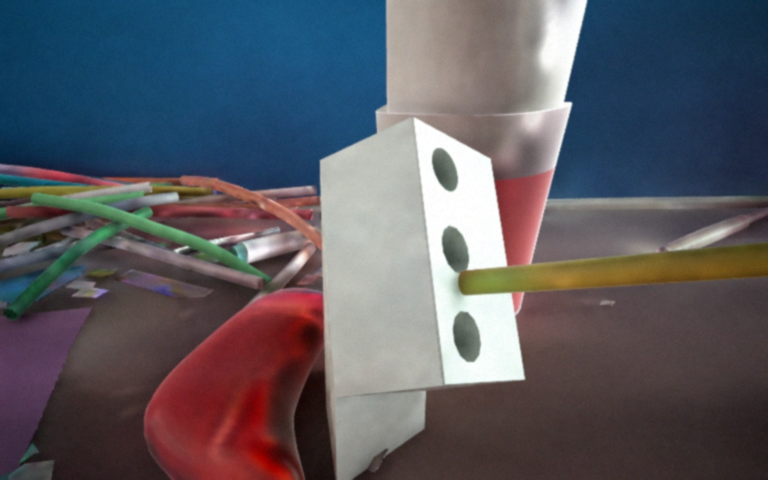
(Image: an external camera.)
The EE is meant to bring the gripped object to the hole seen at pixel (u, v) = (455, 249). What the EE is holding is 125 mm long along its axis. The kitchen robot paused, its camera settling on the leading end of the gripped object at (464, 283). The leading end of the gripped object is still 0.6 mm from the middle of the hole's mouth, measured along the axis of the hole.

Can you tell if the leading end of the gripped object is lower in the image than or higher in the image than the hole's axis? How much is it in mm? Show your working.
Leading end at (464, 283), hole at (455, 249)
Gap along the axis ≈ 0.6 mm
Pushed straight in, it lands at (462, 283)
Its miss has a component of 34.7 px toward the bottom of the picture
Scale that way ≈ 4.26 px/mm
Offset = 34.7 / 4.26 = 8.1 mm
=> lower, 8.1 mm
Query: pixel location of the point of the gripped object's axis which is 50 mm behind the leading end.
(708, 263)
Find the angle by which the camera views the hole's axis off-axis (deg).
60°
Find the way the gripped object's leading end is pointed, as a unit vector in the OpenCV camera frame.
[-0.79, 0.12, 0.60]
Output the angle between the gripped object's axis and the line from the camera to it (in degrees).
60°
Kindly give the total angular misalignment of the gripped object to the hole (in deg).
8°
